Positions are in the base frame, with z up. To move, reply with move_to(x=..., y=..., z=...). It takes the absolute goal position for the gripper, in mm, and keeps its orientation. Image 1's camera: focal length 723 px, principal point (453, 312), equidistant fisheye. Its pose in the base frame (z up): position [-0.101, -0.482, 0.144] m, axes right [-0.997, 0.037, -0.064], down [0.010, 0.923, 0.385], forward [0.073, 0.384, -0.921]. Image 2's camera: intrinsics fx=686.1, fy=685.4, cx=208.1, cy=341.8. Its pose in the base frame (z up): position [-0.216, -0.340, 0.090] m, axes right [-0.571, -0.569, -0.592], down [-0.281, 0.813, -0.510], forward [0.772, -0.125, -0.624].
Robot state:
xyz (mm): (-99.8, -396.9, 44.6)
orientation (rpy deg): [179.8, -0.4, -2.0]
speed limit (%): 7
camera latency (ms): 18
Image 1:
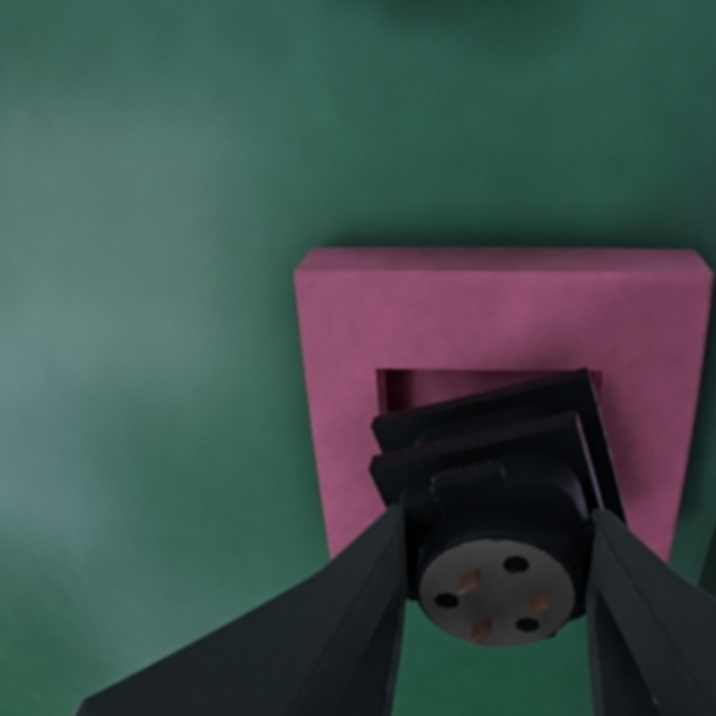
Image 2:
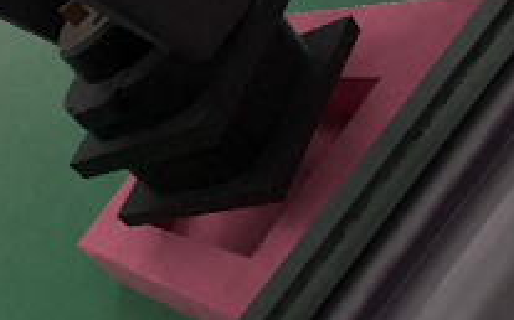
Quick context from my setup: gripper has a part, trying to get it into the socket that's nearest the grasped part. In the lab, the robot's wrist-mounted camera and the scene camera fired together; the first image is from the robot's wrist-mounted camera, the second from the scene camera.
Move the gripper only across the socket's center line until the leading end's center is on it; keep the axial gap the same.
move_to(x=-96.0, y=-396.9, z=44.6)

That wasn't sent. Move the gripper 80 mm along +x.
move_to(x=-19.8, y=-396.9, z=44.6)
